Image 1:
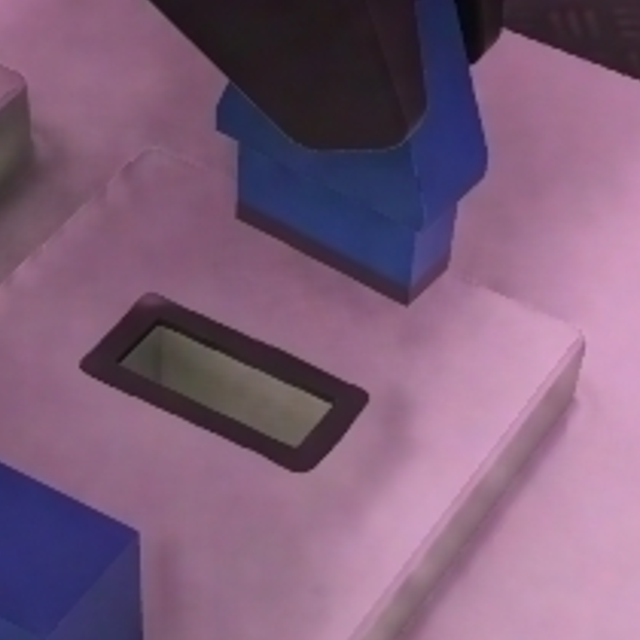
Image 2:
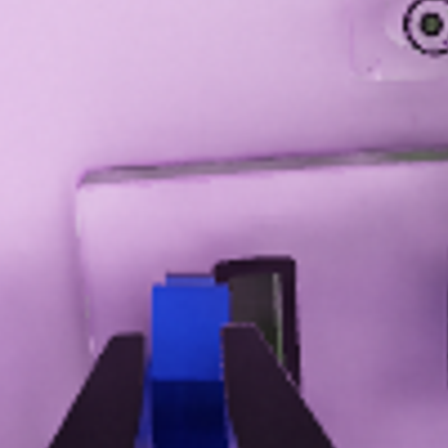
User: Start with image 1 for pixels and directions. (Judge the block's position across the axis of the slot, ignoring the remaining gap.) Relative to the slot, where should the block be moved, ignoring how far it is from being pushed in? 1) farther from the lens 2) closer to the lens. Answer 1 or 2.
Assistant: 2
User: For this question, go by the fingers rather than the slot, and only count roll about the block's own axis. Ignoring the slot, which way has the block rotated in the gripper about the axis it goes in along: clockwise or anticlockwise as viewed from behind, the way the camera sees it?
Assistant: clockwise
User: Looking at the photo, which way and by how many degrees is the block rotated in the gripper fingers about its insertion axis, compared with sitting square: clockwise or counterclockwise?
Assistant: clockwise, 5°
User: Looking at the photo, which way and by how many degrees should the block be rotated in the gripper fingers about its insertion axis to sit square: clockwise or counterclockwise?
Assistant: counterclockwise, 5°
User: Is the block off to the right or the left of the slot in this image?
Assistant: The right
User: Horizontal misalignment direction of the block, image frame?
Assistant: right
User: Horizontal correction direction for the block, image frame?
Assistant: left
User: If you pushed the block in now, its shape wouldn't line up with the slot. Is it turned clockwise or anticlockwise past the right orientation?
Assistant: It's turned clockwise past it.
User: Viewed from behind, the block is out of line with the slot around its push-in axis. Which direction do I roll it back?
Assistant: Counterclockwise
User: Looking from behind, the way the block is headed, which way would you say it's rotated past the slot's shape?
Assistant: Clockwise.
